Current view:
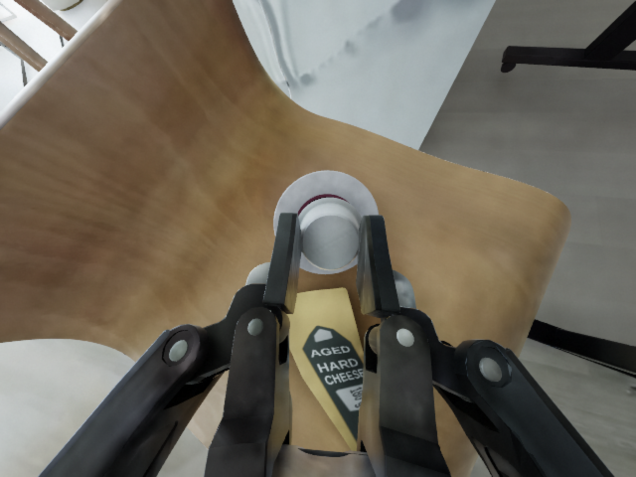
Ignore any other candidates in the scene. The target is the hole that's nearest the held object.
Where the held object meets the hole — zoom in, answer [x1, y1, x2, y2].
[270, 160, 400, 290]
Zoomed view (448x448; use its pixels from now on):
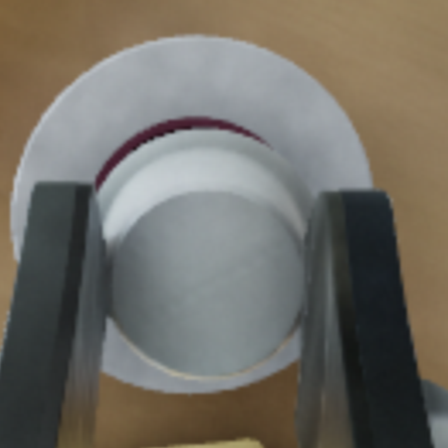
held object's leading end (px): (203, 250)
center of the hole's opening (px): (194, 229)
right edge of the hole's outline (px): (294, 229)
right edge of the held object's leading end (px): (323, 251)
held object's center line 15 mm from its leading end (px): (206, 272)
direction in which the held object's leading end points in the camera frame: [0.03, -0.24, 0.97]
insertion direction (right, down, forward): [-0.03, -0.28, 0.96]
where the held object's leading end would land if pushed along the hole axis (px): (193, 221)
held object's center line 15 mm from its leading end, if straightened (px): (213, 277)
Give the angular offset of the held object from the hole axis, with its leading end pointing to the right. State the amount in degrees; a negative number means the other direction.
4
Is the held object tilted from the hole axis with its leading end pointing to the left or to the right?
right
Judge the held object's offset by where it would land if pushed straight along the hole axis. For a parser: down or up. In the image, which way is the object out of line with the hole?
up
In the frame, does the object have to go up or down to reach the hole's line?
It has to go down in the frame.
